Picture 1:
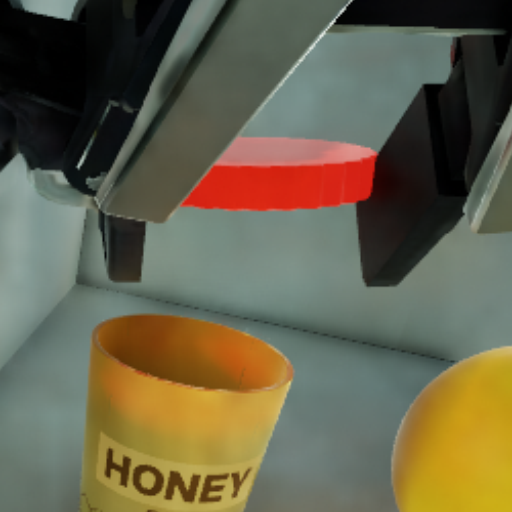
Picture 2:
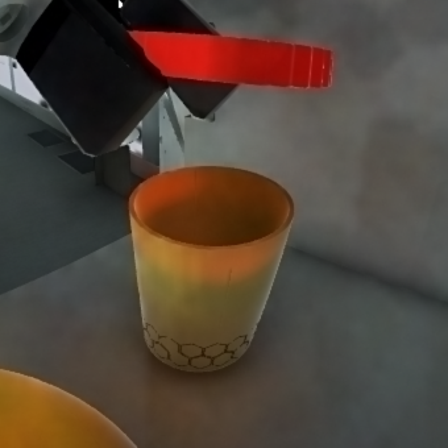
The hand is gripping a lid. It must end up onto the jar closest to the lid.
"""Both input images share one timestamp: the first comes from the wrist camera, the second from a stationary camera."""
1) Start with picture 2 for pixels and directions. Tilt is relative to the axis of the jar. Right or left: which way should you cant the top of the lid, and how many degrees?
Left, 5 degrees

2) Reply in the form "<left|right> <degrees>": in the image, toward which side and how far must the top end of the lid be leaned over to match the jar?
left 5

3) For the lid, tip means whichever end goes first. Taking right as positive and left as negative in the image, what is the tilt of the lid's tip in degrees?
-5°

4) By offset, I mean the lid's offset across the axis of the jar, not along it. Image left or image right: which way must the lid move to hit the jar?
Image left

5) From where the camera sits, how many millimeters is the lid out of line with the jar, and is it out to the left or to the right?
1.0 mm, to the right

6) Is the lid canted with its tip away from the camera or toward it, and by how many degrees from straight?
Tip toward the camera, 8°

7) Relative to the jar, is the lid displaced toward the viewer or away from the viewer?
Toward the viewer

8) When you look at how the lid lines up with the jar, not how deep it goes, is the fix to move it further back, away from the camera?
Yes
